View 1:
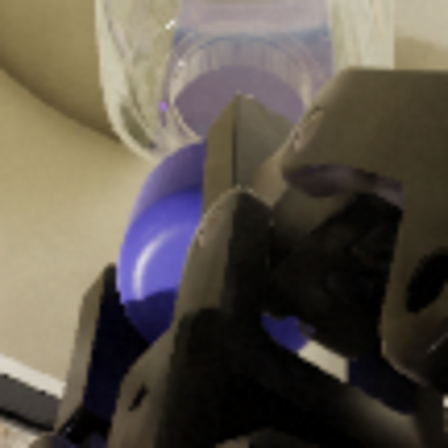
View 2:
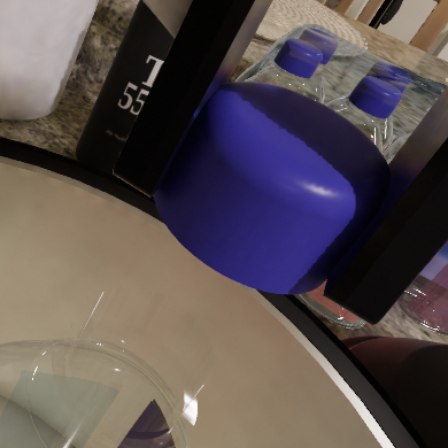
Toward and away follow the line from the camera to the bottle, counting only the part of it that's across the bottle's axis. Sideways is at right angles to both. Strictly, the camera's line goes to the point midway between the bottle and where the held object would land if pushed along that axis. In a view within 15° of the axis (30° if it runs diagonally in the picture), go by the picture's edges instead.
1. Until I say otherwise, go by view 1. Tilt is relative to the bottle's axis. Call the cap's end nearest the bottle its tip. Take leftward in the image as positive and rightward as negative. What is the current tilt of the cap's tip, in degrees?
-4°

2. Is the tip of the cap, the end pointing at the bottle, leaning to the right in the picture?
Yes

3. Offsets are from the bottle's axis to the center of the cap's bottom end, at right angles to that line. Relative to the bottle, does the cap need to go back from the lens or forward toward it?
Forward toward the lens, 2.3 mm.

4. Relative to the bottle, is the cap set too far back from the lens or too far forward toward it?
Too far back from the lens, 2.3 mm.

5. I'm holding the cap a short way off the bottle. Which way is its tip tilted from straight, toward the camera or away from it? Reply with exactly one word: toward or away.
away

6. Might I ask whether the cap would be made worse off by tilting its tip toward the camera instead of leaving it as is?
No

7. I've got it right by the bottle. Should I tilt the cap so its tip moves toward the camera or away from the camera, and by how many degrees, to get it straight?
Tip toward the camera, 2°
